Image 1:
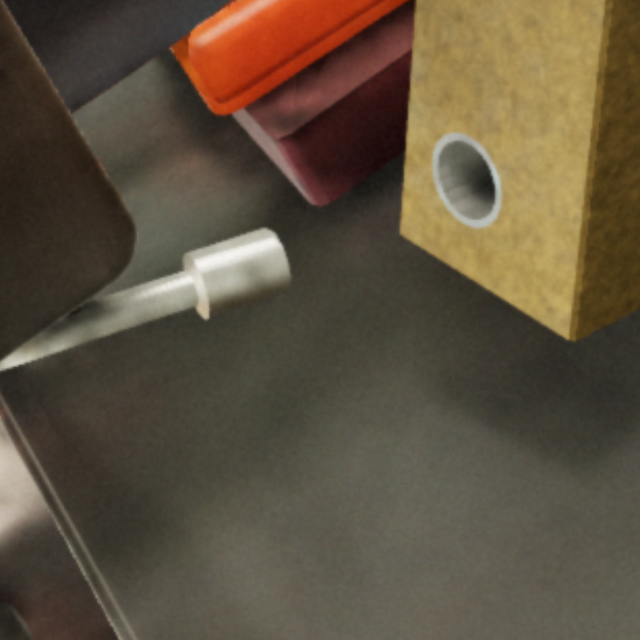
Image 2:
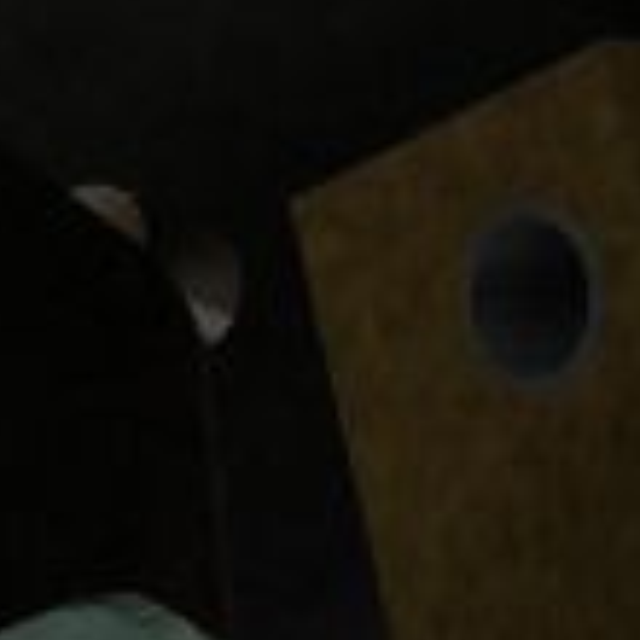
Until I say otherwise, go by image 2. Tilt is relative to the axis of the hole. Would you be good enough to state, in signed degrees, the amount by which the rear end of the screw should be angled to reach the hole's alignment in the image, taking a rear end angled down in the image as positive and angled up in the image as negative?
+13°

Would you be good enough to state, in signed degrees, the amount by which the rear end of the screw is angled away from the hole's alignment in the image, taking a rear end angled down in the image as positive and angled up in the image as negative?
-13°

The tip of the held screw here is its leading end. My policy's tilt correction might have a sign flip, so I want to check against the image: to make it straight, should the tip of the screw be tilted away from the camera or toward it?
The tip should be tilted toward the camera.

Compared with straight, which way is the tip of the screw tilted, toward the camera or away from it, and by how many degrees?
Away from the camera, 14°

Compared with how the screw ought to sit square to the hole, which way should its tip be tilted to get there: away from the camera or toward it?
Toward it
